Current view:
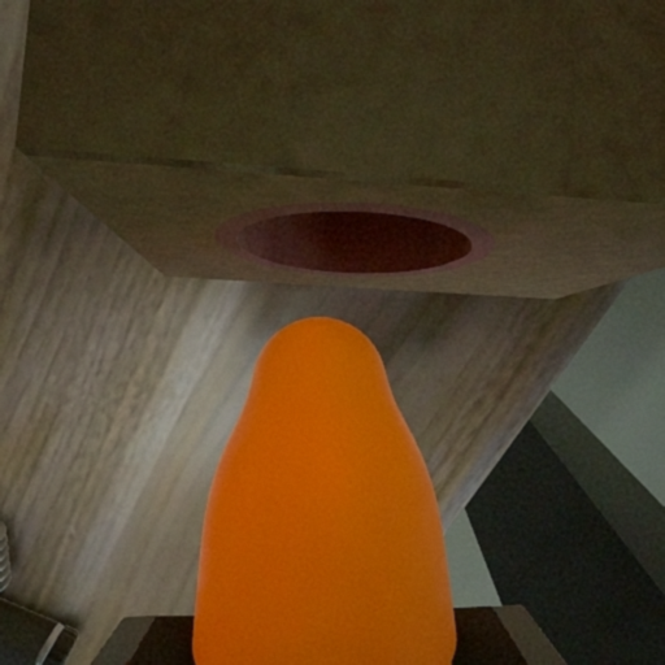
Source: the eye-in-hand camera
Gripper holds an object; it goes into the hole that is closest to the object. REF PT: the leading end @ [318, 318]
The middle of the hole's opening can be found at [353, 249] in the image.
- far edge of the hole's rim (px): [349, 272]
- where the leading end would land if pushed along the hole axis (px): [321, 249]
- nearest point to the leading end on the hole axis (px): [350, 318]
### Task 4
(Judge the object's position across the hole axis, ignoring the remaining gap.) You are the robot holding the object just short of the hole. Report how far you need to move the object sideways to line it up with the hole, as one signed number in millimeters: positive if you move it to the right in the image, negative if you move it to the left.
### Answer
+5 mm
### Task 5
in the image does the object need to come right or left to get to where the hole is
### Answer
right
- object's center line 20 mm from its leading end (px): [320, 445]
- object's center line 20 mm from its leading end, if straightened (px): [312, 444]
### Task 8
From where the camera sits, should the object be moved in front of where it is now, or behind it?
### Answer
in front
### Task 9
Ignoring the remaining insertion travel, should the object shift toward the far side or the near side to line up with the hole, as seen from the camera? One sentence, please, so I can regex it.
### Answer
It should shift toward the near side.
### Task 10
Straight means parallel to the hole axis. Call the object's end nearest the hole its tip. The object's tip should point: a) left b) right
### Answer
b
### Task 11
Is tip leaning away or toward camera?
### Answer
away
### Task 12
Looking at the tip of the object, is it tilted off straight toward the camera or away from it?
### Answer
Away
